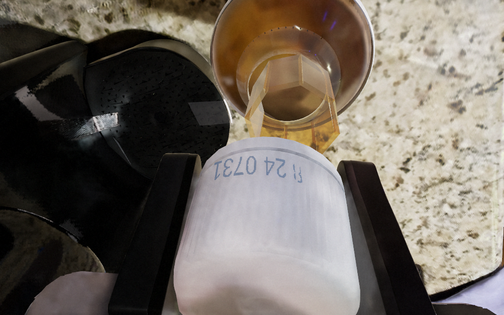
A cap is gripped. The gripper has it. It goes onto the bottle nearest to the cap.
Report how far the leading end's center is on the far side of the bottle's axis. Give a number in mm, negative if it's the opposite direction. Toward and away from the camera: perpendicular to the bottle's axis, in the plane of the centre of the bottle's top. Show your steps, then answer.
Leading end at (269, 195), bottle at (292, 125)
Gap along the axis ≈ 26.4 mm
Pushed straight on, it lands at (276, 134)
Its miss has a component of 9.5 px away from the camera
Scale that way ≈ 3.26 px/mm
Offset = 9.5 / 3.26 = 2.9 mm
Final answer: 2.9
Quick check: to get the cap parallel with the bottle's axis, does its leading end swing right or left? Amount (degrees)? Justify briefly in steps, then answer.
Leading end at (269, 195)
20 mm back along its center line: (262, 282)
If it were straight, that would be at (260, 273)
The difference has a component of 1.9 px right
At about 6.13 px/mm, that's 1.9 / 6.13 = 0.3 mm
Its back end leans asin(0.3 / 20) = 1° that way, so its leading end points left
Final answer: 1° right
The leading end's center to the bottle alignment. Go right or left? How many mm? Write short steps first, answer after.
Leading end at (269, 195), bottle at (292, 125)
Gap along the axis ≈ 26.4 mm
Pushed straight on, it lands at (276, 134)
Its miss has a component of 15.2 px left
Scale that way ≈ 3.7 px/mm
Offset = 15.2 / 3.7 = 4.1 mm
Final answer: 4.1 mm right
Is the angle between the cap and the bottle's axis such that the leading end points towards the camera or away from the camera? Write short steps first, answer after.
Leading end at (269, 195)
20 mm back along its center line: (262, 282)
If it were straight, that would be at (260, 273)
The difference has a component of 9.1 px away from the camera
At about 3.96 px/mm, that's 9.1 / 3.96 = 2.3 mm
Its back end leans asin(2.3 / 20) = 7° that way, so its leading end points towards the camera
Final answer: Towards
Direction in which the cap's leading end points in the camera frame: [0.10, -0.63, 0.77]
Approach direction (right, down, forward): [0.11, -0.54, 0.83]
